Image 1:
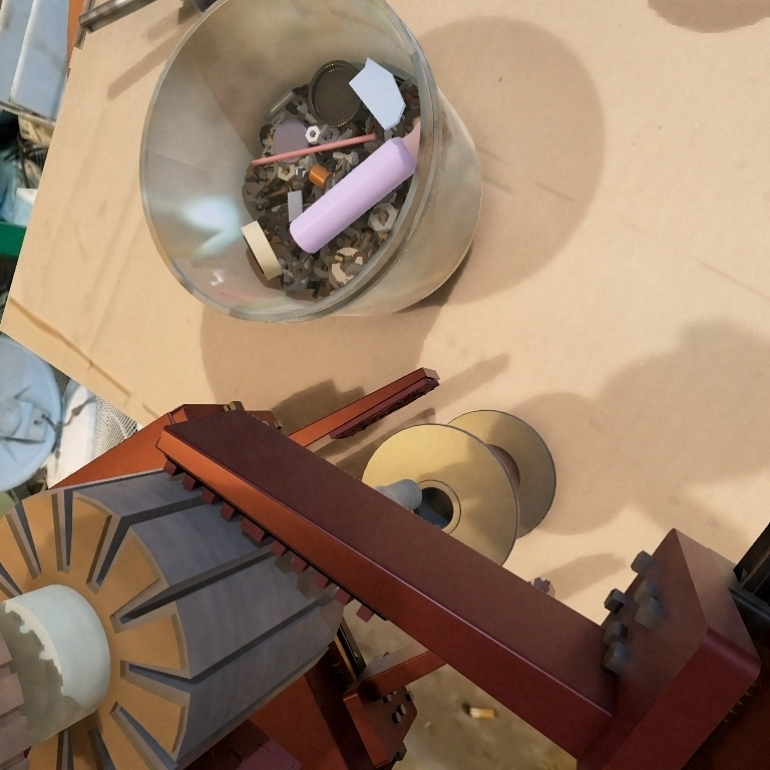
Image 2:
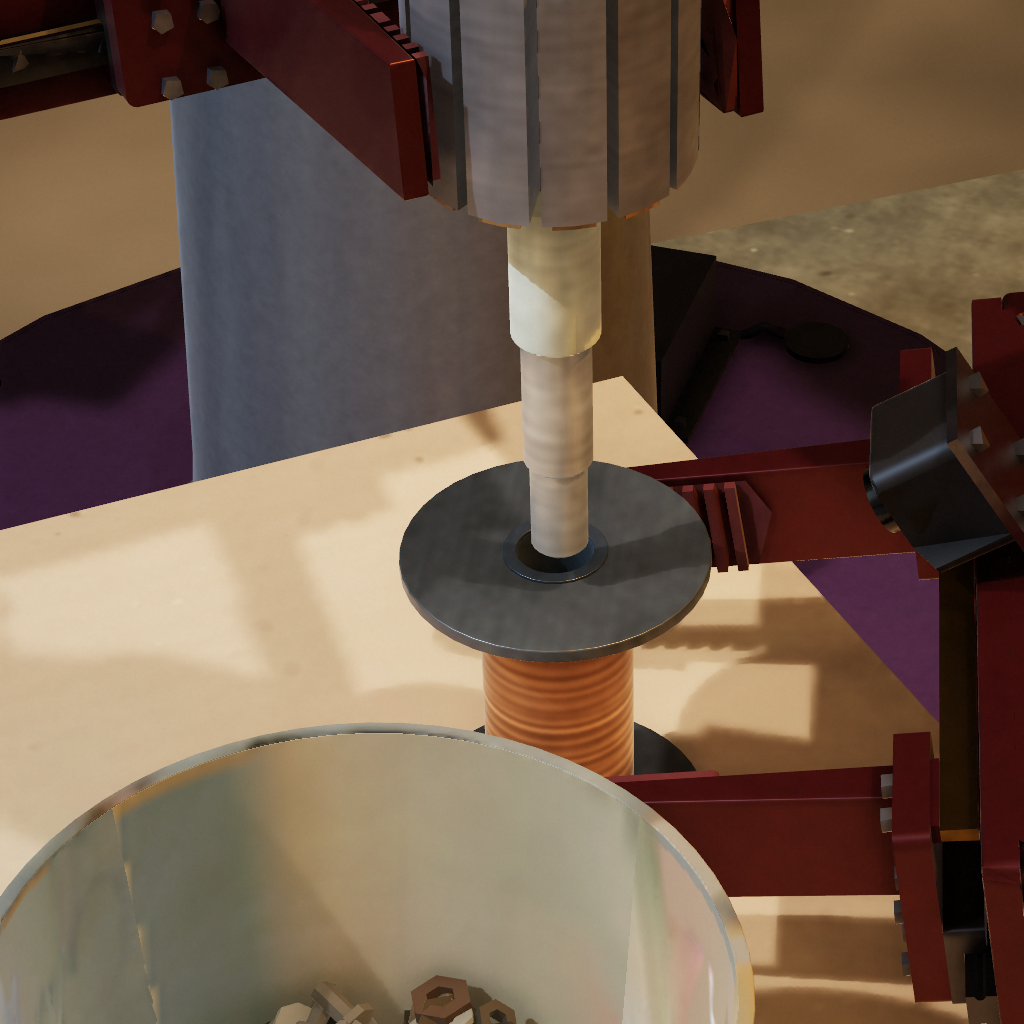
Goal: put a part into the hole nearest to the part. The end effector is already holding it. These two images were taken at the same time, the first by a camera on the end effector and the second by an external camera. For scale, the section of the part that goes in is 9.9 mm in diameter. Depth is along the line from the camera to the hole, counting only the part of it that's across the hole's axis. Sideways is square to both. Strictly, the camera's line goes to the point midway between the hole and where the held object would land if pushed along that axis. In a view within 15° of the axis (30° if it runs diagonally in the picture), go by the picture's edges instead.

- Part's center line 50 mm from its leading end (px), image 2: (555, 305)

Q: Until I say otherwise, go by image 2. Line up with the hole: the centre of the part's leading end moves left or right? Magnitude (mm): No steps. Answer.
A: Left, 0.9 mm

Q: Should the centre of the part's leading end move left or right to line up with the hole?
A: Left
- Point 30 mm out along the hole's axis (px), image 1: (394, 532)
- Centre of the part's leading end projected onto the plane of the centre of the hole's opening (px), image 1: (417, 489)
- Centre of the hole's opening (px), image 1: (432, 508)
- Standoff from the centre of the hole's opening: 7.2 mm
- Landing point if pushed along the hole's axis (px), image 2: (560, 576)

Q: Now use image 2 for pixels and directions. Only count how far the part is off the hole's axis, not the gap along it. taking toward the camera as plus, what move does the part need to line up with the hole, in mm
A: -7.8 mm

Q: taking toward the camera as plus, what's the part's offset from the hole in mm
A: +7.8 mm
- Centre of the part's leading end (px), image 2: (559, 543)
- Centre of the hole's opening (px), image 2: (555, 548)

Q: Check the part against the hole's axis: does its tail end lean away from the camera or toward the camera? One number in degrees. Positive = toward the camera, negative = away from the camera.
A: +0.8
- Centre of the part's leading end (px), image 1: (409, 494)
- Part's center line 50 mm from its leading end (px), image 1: (325, 531)
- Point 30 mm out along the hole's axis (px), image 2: (552, 410)

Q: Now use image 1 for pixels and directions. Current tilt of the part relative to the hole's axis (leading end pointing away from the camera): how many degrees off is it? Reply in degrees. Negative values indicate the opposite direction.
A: -0.1
